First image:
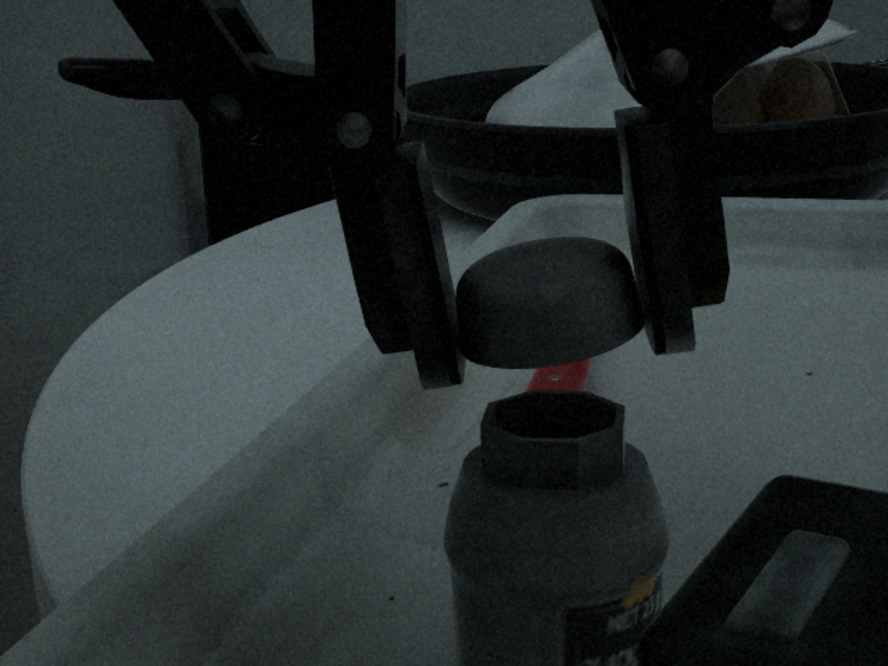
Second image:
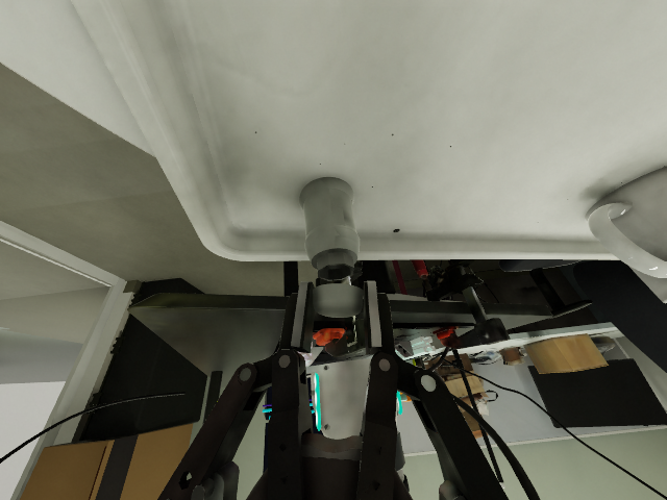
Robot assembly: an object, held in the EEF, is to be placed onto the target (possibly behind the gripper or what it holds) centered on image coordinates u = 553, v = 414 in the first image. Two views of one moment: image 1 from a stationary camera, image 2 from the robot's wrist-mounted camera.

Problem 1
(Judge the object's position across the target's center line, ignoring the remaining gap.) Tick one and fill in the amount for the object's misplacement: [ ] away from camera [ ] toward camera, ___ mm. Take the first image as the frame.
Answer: Away from camera, 1.7 mm

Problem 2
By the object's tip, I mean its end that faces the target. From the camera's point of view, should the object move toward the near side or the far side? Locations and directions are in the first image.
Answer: Toward the near side.

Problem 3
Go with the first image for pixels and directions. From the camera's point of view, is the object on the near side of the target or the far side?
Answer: The far side.

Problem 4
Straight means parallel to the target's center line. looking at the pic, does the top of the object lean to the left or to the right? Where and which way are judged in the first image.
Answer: left

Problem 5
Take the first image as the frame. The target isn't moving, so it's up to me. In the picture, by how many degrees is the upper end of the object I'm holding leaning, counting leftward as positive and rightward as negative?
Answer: 8°

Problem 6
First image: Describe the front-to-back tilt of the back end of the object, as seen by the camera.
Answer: Leaning toward the camera

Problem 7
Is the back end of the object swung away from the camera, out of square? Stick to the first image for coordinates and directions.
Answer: No

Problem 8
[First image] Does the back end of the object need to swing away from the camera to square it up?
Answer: Yes
